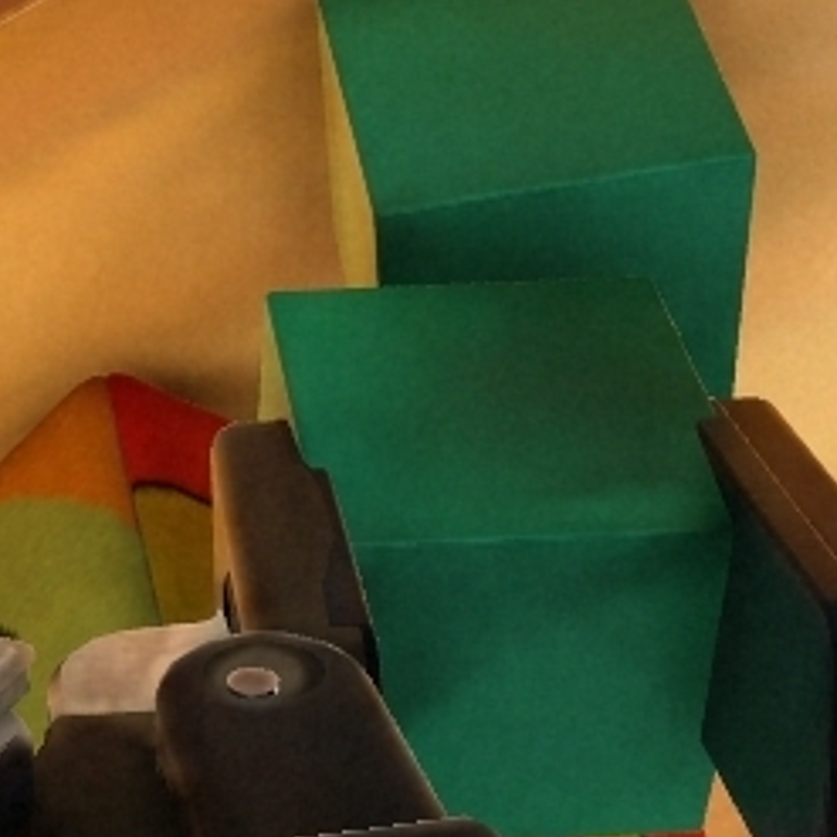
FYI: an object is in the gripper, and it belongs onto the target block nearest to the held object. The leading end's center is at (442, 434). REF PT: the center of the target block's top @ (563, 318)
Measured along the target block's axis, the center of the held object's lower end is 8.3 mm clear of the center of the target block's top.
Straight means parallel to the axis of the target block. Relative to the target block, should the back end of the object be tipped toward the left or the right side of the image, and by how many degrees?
Toward the left side, 2 degrees
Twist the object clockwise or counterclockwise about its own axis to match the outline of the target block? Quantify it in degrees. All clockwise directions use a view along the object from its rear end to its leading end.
counterclockwise, 9°
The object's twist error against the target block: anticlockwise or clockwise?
The twist error is clockwise.
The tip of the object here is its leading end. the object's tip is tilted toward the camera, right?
no
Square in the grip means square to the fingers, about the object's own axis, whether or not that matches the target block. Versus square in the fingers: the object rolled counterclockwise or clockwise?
clockwise
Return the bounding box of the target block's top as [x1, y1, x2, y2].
[371, 151, 761, 466]
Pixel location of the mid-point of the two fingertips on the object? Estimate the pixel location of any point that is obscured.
(489, 517)
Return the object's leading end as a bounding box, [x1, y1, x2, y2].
[247, 273, 653, 582]
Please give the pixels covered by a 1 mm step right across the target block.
12.8
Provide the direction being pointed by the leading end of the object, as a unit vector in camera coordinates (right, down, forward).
[-0.07, -0.58, 0.81]
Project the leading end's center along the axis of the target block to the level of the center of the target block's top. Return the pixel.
(421, 358)
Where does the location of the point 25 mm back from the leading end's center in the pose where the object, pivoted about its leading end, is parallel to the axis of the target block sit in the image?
(511, 696)
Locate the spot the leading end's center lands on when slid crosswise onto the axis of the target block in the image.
(588, 394)
